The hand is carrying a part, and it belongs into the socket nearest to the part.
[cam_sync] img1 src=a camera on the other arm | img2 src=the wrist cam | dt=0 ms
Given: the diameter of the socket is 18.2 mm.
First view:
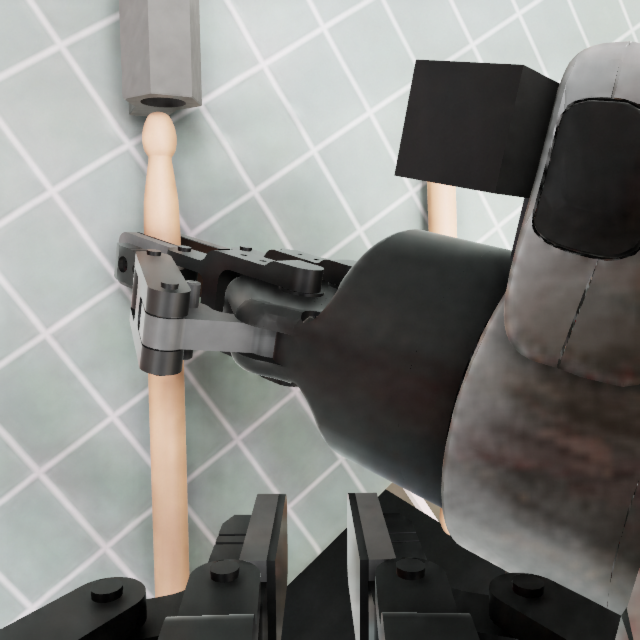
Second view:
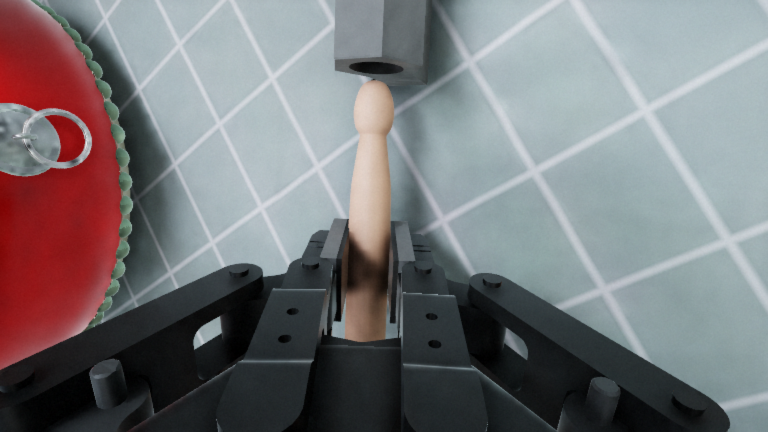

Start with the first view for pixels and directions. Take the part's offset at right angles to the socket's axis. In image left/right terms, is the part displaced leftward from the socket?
Yes

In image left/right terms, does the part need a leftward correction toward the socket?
No

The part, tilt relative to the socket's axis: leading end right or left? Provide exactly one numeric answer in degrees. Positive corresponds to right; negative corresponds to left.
0

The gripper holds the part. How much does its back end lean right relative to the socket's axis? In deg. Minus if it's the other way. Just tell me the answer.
0

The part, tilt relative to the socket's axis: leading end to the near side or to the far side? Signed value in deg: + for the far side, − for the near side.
0

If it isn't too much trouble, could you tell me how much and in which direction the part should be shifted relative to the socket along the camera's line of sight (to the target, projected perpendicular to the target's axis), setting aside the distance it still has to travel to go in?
2.3 mm toward the camera
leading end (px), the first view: (158, 112)
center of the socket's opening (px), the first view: (163, 102)
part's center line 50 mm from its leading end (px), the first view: (162, 234)
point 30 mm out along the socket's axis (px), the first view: (165, 177)
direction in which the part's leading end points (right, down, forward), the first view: [0.00, -0.99, -0.11]
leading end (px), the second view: (375, 81)
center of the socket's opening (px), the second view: (376, 68)
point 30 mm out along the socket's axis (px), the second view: (372, 159)
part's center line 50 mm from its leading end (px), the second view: (369, 225)
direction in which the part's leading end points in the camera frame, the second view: [0.04, -0.99, -0.14]
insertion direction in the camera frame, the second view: [0.04, -0.99, -0.13]
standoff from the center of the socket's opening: 3.5 mm
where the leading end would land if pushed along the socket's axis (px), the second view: (375, 70)
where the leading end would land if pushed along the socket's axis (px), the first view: (158, 103)

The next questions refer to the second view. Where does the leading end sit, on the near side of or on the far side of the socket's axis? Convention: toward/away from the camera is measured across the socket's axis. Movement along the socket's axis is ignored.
far side

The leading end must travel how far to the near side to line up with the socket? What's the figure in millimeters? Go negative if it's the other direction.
3.0
